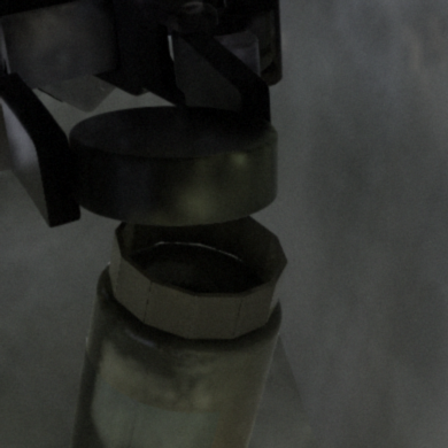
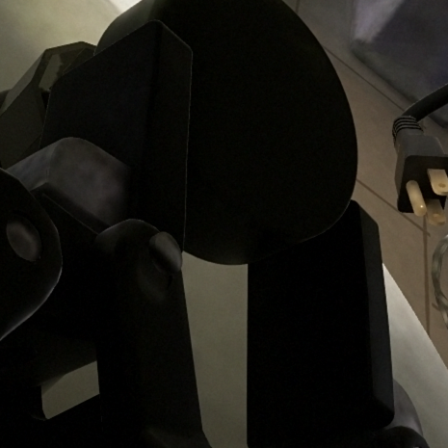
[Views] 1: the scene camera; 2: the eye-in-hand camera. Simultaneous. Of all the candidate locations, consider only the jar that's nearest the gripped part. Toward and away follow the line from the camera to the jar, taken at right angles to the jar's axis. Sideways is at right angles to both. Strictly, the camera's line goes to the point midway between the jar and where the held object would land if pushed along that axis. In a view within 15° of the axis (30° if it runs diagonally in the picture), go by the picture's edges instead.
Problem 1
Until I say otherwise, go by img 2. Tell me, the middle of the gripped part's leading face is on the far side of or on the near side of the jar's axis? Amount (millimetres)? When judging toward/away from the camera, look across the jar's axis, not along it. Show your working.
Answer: Img 2: lower end at x=199, y=132, jar at x=132, y=131
Img 1: lower end at x=176, y=193, jar at x=202, y=246
Let g be the gap along the axis, d the offset away from img 2's camera, and s the offset to the right in img 2
s ≈ 7.8 mm
In img 2 it looks 7.1 mm out along the axis: 0.84 g + 0.54 d - 0.01 s = 7.1
In img 1 it looks 10.1 mm out along the axis: 0.84 g - 0.55 d - 0.01 s = 10.1
Solving: g = 10.3 mm, d = -2.8 mm
Answer: near side, 2.8 mm
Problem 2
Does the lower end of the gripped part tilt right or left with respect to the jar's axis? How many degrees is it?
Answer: left, 11°
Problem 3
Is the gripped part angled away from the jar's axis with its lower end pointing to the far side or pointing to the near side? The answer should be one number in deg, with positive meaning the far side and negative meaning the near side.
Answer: 12
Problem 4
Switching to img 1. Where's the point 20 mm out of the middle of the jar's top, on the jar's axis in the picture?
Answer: x=218, y=169
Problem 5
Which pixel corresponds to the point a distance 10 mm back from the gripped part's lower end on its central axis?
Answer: x=175, y=149
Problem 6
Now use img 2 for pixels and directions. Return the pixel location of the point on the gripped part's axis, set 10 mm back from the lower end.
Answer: x=242, y=108
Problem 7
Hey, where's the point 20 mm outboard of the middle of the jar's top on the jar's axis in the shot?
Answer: x=207, y=53
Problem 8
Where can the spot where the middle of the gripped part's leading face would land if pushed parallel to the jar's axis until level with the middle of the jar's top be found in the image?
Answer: x=159, y=171
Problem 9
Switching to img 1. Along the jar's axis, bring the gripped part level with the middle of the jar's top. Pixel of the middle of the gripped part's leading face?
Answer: x=169, y=232
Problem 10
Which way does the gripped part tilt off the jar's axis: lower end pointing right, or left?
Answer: right
